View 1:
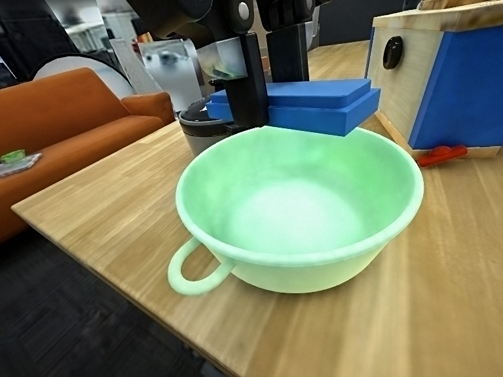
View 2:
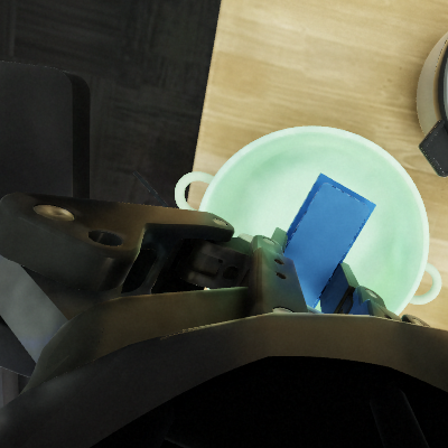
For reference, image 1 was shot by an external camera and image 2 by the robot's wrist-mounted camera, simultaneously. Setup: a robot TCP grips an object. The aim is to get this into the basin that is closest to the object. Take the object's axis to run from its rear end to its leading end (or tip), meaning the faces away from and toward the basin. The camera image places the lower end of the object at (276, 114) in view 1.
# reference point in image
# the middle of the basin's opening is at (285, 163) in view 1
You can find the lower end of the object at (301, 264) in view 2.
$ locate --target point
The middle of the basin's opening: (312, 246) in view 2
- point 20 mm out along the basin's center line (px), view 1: (283, 136)
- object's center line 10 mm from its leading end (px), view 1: (274, 96)
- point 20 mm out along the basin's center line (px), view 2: (312, 257)
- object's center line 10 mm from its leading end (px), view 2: (301, 271)
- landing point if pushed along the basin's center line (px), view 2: (303, 243)
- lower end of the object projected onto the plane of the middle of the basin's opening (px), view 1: (280, 167)

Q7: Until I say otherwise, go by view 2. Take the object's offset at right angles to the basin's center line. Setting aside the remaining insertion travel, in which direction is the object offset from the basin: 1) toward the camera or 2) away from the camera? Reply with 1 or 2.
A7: 1

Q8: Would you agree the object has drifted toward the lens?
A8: Yes

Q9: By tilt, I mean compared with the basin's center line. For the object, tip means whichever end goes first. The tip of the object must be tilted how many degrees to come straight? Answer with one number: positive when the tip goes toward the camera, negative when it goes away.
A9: +3°

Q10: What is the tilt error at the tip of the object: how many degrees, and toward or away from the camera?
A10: 3° away from the camera

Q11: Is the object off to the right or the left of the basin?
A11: It's off to the left.

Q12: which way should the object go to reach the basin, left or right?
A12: right

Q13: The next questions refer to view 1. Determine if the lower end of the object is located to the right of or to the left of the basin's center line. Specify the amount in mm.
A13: left, 3.2 mm

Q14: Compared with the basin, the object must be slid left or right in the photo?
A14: Right
